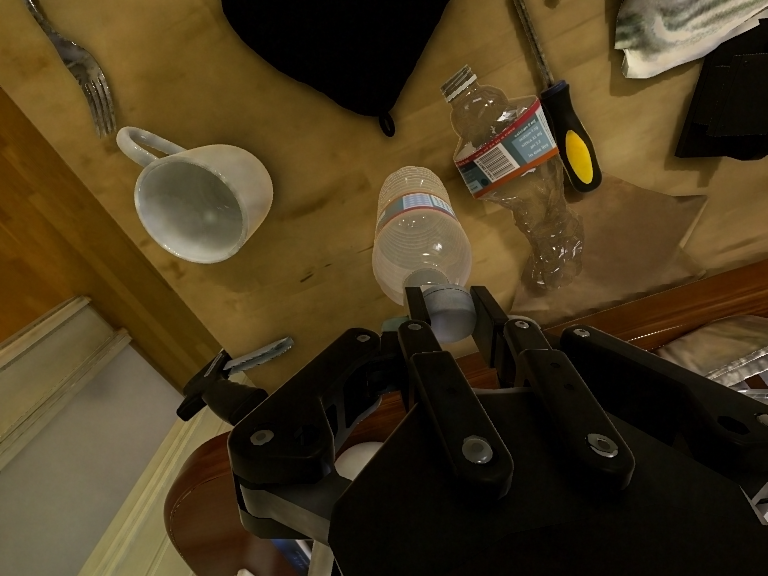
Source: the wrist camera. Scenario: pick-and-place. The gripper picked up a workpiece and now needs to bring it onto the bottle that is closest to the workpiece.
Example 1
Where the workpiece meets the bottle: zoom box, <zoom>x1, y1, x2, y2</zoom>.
<zoom>390, 230, 520, 360</zoom>
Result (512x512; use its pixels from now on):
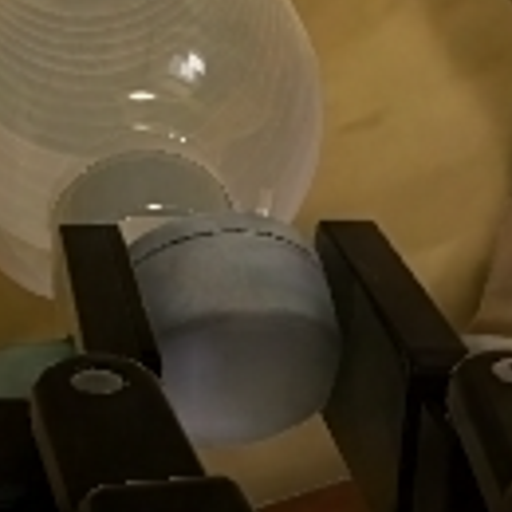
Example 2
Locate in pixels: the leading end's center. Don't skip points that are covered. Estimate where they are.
(209, 286)
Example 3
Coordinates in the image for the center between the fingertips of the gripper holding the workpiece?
(210, 289)
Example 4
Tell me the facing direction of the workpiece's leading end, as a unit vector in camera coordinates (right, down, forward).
[-0.05, -0.70, 0.71]
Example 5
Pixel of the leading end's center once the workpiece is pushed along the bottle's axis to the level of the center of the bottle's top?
(197, 232)
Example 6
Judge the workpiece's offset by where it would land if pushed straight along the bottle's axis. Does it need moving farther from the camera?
Yes.
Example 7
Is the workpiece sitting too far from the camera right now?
No
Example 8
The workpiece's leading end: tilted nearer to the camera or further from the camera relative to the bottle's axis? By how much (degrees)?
Nearer, 15°
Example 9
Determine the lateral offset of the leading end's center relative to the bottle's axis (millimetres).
11 mm
